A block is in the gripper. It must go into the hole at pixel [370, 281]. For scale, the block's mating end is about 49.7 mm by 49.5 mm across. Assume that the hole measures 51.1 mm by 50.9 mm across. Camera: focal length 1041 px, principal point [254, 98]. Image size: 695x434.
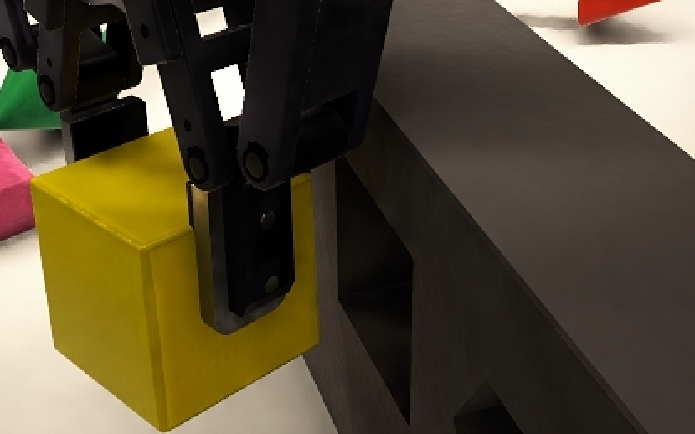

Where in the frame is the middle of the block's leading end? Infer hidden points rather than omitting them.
[254, 229]

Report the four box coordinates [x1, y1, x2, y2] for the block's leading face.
[190, 118, 322, 347]

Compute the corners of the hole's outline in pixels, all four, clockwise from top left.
[334, 142], [413, 257], [410, 431], [338, 299]

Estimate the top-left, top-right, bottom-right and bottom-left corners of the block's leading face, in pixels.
[190, 118], [317, 172], [322, 347], [203, 275]

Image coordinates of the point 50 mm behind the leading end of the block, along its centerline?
[93, 304]

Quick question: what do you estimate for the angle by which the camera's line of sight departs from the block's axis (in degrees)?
56.5°

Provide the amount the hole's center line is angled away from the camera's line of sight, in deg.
73.8°

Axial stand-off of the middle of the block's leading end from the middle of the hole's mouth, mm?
21.8 mm

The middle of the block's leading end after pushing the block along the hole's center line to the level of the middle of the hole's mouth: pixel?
[333, 212]

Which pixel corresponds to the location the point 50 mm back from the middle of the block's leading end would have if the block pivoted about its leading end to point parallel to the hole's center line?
[64, 269]

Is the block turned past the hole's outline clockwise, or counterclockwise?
counterclockwise

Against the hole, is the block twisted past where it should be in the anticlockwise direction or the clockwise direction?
anticlockwise

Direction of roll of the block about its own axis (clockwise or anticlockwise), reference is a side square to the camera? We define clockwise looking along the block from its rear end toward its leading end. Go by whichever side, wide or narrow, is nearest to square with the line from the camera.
Clockwise

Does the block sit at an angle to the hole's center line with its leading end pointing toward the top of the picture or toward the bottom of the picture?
Up

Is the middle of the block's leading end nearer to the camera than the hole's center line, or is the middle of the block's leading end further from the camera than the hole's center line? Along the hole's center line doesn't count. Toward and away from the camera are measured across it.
Further

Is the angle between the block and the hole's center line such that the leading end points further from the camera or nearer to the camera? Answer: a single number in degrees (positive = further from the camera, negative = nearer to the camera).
23.1
